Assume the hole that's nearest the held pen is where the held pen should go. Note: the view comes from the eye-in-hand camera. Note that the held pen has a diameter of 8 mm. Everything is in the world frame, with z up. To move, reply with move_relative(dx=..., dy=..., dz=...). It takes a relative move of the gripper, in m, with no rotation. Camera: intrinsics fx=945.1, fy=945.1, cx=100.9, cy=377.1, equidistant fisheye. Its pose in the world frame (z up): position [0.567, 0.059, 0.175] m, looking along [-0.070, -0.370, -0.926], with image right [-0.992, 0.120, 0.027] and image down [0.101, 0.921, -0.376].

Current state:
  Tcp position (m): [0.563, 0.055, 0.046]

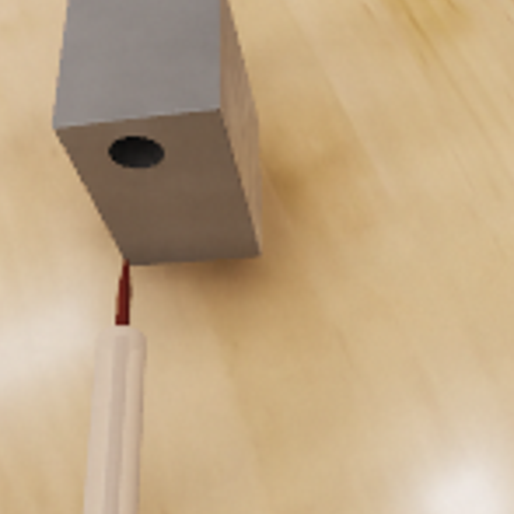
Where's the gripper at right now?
[0.563, 0.055, 0.046]

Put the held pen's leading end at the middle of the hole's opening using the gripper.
move_relative(dx=-0.004, dy=-0.017, dz=0.007)

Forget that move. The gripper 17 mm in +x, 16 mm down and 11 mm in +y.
move_relative(dx=0.017, dy=0.011, dz=-0.016)
